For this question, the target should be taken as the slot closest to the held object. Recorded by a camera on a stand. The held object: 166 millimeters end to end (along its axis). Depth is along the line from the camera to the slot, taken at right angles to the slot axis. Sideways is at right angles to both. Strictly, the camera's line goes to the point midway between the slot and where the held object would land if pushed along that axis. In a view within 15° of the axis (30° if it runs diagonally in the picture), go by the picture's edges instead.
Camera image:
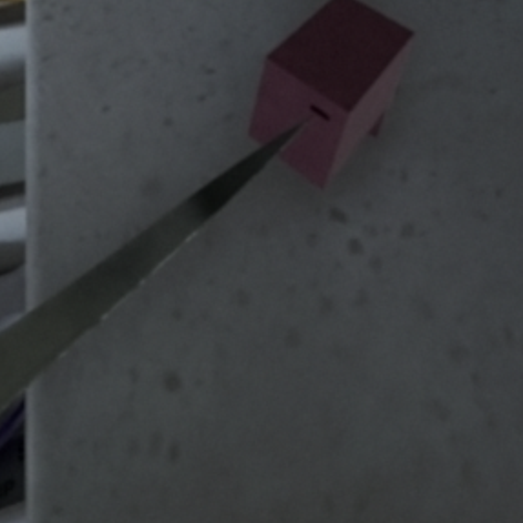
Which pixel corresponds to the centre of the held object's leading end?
[313, 114]

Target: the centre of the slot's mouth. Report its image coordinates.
[319, 112]

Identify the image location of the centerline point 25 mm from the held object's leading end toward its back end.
[220, 190]

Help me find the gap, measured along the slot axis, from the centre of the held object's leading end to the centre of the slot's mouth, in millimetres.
5.3

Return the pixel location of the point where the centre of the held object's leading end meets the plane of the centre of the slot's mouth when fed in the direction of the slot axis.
[326, 100]

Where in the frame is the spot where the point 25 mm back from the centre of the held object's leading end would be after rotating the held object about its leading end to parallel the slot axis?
[241, 196]

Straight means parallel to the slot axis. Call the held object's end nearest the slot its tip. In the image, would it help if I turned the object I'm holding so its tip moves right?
No

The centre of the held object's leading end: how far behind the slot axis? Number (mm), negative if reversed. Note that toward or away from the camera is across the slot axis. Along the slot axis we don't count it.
-4.0

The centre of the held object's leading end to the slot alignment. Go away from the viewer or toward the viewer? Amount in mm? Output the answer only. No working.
4.0 mm away

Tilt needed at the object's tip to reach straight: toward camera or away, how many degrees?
Away, 11°

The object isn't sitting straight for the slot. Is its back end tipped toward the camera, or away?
Away
